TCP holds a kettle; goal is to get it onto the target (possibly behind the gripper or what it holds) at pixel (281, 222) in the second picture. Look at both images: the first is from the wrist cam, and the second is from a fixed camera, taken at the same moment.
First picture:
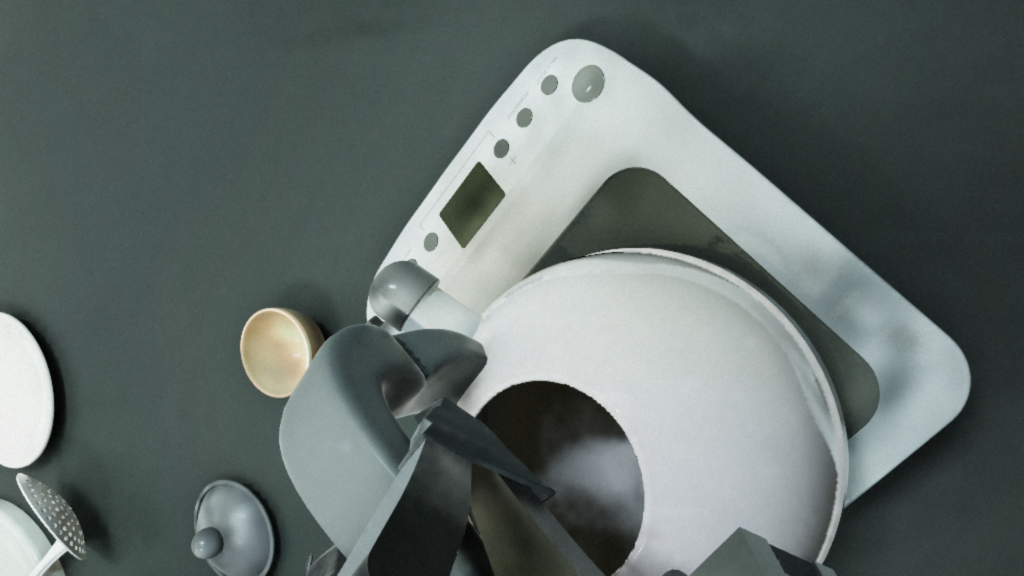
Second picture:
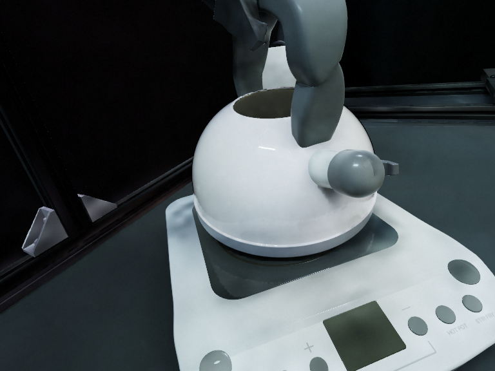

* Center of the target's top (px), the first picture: [628, 369]
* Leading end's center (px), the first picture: [642, 438]
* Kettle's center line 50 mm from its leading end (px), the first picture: [575, 470]
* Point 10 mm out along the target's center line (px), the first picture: [619, 375]
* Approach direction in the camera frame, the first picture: [0.44, -0.10, 0.89]
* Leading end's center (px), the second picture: [281, 191]
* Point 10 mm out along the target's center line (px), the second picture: [280, 210]
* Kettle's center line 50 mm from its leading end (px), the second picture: [277, 127]
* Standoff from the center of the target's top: 11.8 mm
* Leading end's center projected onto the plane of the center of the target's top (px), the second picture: [282, 205]
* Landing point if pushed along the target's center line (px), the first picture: [652, 429]
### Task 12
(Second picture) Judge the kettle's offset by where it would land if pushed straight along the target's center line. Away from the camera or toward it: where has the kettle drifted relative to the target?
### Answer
Away from it
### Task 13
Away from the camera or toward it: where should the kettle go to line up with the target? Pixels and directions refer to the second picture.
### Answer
Toward it
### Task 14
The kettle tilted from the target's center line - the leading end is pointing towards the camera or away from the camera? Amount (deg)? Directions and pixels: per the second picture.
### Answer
Away, 7°
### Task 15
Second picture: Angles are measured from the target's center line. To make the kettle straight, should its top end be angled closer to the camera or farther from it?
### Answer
It should be angled farther from the camera.
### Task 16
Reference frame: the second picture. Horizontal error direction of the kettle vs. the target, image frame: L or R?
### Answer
R
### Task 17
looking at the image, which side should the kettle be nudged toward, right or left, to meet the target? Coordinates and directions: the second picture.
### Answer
left
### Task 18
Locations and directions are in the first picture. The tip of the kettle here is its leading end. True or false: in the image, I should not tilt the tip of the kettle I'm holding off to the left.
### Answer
False
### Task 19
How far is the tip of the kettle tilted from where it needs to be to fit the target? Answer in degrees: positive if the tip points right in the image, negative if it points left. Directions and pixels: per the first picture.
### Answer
+5°
